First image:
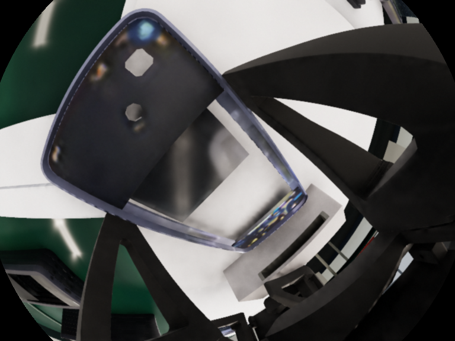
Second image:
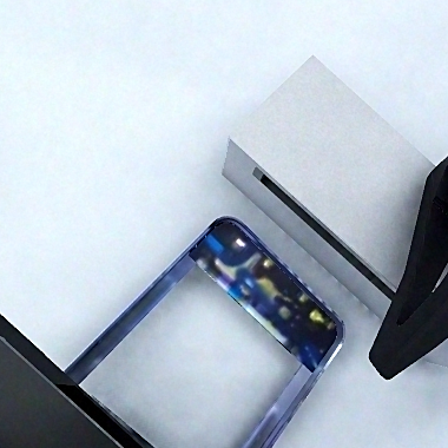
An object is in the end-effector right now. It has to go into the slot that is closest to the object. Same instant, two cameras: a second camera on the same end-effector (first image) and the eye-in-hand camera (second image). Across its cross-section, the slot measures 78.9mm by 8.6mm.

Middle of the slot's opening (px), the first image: [293, 248]
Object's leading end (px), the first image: [276, 225]
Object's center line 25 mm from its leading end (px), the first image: [264, 219]
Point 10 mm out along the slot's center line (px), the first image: [289, 246]
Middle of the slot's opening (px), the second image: [335, 244]
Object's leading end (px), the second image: [289, 269]
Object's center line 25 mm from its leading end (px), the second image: [252, 313]
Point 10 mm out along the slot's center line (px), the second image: [320, 263]
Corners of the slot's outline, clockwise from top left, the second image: [263, 173], [416, 312], [403, 311], [259, 180]
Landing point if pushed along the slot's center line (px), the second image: [309, 245]
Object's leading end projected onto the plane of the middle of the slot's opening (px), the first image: [282, 229]
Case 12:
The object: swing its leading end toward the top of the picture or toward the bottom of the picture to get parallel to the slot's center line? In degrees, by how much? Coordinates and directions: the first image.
1 degree down
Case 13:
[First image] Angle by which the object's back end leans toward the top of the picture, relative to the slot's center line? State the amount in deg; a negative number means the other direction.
-1
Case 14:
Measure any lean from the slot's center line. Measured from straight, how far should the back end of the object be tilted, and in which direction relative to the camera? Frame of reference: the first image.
5°, away from the camera
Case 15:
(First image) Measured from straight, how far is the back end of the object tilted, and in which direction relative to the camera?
5°, toward the camera
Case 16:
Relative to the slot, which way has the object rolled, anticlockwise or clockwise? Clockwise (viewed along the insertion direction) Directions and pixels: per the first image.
Clockwise
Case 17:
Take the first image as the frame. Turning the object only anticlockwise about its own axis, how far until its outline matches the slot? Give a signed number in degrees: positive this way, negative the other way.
5
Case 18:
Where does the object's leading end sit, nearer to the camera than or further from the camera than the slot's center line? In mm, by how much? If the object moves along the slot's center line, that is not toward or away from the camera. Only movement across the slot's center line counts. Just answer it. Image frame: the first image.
19.8 mm further
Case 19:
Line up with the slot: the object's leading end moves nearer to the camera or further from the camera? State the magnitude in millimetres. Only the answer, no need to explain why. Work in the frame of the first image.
19.8 mm nearer
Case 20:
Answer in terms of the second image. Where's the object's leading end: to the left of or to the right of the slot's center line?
Left
